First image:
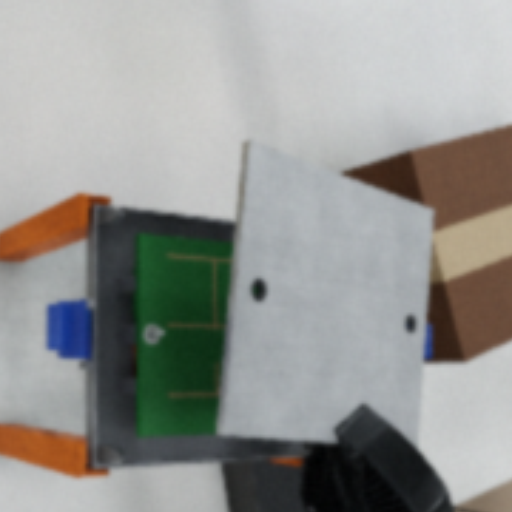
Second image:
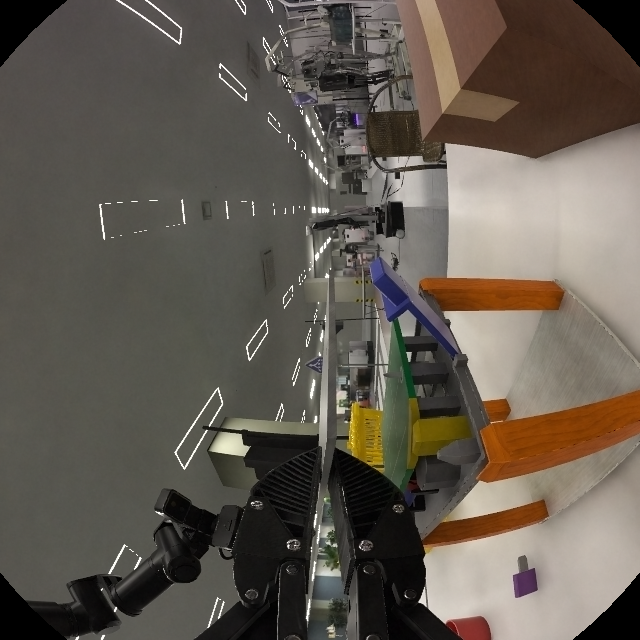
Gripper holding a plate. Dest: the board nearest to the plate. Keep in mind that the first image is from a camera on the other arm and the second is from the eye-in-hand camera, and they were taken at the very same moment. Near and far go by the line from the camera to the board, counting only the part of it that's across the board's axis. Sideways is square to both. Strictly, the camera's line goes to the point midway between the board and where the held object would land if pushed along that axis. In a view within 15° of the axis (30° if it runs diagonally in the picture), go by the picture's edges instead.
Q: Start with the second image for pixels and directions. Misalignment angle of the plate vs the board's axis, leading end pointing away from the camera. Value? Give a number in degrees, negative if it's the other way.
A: 8
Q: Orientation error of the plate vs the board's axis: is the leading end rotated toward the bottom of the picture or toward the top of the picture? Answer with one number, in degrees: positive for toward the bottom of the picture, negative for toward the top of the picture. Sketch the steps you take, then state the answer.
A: Leading end at x=327, y=404
10 mm back along its center line: x=313, y=403
If it were straight, that would be at x=313, y=404
The difference has a component of 0.3 px toward the top of the picture
At about 1.4 px/mm, that's 0.3 / 1.4 = 0.2 mm
Its back end leans asin(0.2 / 10) = 1° that way, so its leading end points toward the bottom of the picture
Final answer: 1
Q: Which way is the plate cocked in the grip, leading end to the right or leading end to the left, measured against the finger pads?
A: Right
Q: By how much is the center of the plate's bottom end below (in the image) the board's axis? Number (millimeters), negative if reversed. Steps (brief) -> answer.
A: Leading end at x=327, y=404, board at x=391, y=431
Gap along the axis ≈ 45.6 mm
Pushed straight on, it lands at x=392, y=403
Its miss has a component of 27.3 px toward the top of the picture
Scale that way ≈ 1.39 px/mm
Offset = 27.3 / 1.39 = 19.6 mm
Final answer: -19.6
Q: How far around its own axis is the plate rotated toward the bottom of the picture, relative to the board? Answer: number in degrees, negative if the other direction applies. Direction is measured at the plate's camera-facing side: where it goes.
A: 5
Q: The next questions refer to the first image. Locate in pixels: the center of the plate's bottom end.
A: x=334, y=308
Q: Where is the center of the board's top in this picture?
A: x=243, y=337
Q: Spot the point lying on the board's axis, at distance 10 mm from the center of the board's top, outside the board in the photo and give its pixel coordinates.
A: x=256, y=336
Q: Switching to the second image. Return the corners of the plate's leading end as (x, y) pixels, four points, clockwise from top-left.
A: x=334, y=269, x=336, y=438, x=320, y=514, x=324, y=392
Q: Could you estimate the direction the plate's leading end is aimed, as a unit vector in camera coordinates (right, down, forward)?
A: [1.00, 0.05, 0.00]
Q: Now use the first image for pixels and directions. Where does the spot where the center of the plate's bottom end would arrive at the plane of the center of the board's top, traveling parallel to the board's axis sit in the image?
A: x=267, y=315
